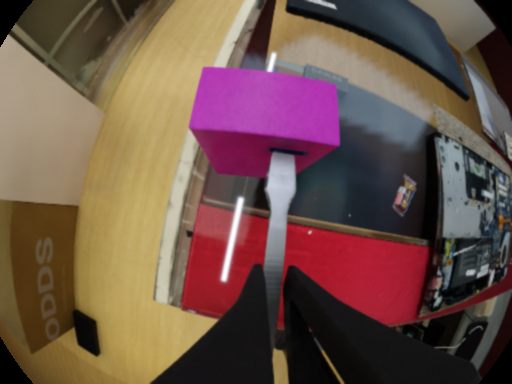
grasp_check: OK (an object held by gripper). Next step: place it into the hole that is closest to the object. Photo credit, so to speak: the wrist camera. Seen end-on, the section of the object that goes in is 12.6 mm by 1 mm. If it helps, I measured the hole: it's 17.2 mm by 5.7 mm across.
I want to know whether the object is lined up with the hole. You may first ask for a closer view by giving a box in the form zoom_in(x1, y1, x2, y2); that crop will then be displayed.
zoom_in(210, 100, 360, 250)
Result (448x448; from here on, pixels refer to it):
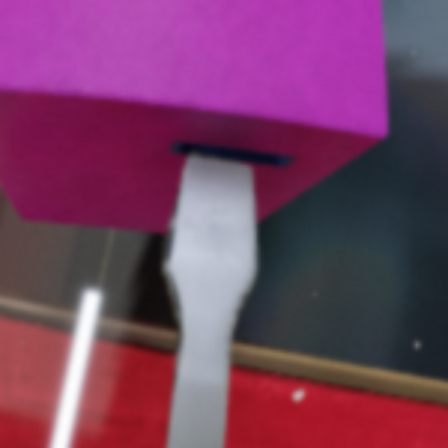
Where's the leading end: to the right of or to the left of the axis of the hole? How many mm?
left, 2 mm
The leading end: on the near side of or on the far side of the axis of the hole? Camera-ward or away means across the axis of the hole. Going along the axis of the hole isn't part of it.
near side
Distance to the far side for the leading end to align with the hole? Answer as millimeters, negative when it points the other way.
7
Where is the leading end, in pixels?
(219, 155)
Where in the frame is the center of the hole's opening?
(232, 154)
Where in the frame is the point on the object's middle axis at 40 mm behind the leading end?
(198, 426)
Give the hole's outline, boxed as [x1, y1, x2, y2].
[177, 142, 288, 165]
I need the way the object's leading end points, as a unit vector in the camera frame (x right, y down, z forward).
[0.09, -0.99, 0.11]
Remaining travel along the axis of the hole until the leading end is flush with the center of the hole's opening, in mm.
2 mm
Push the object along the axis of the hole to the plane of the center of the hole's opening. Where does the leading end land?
(220, 140)
